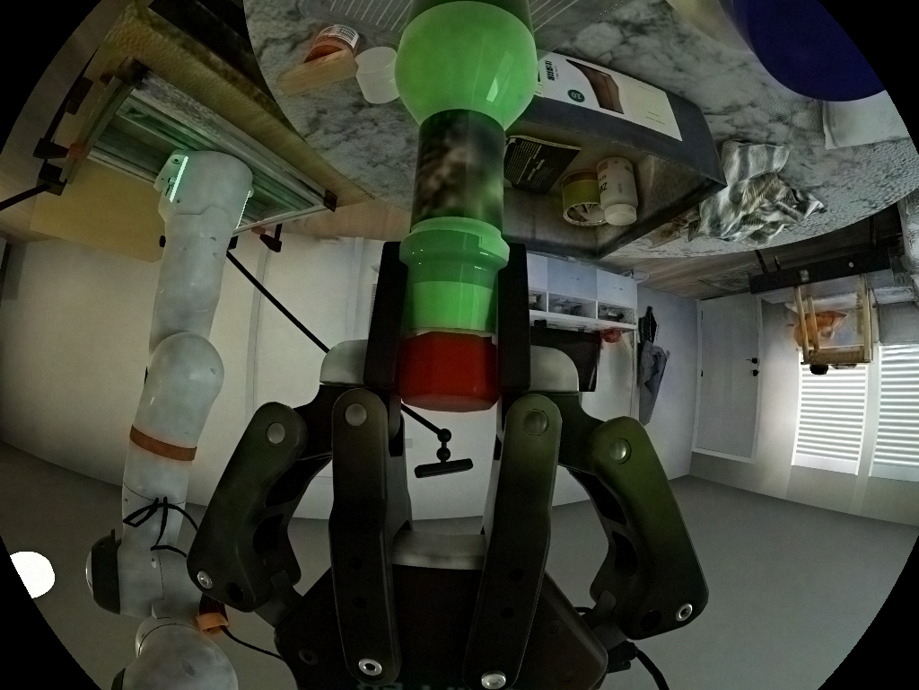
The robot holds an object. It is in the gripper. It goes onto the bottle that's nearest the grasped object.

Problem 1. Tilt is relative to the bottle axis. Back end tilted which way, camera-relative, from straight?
Toward the camera.

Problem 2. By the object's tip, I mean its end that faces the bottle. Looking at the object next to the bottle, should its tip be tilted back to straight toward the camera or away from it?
Its tip should be tilted back toward the camera.

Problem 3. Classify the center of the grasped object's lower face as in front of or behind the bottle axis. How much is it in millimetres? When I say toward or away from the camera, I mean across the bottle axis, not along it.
Can't tell exactly from this view: somewhere between 2.0 mm in front and 9.0 mm behind. A closer look or another angle would help.

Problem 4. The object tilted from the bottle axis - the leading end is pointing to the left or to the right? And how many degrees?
0°
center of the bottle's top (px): (451, 333)
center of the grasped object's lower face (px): (451, 350)
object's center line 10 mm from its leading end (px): (448, 390)
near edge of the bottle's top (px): (451, 328)
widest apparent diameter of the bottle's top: 89 px
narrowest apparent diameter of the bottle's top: 9 px
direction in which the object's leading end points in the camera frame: [0.04, -0.93, 0.37]
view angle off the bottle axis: 84°
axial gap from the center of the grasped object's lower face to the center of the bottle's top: 4.3 mm
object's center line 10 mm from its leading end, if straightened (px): (448, 391)
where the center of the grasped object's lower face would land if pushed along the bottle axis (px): (451, 333)
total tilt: 18°
